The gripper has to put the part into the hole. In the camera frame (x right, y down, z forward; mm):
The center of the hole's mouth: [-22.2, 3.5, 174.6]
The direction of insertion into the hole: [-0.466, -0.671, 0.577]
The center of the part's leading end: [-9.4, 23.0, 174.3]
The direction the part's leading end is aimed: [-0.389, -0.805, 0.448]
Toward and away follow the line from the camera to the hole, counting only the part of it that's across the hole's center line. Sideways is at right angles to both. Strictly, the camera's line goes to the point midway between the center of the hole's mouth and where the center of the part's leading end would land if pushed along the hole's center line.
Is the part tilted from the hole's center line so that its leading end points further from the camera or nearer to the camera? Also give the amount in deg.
9 degrees nearer
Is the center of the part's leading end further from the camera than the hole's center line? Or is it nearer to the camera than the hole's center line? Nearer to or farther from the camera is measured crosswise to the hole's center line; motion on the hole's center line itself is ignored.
Further
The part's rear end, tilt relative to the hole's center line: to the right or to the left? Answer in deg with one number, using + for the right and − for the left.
-7
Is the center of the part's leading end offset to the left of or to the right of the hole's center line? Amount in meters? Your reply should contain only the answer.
0.0012 m right
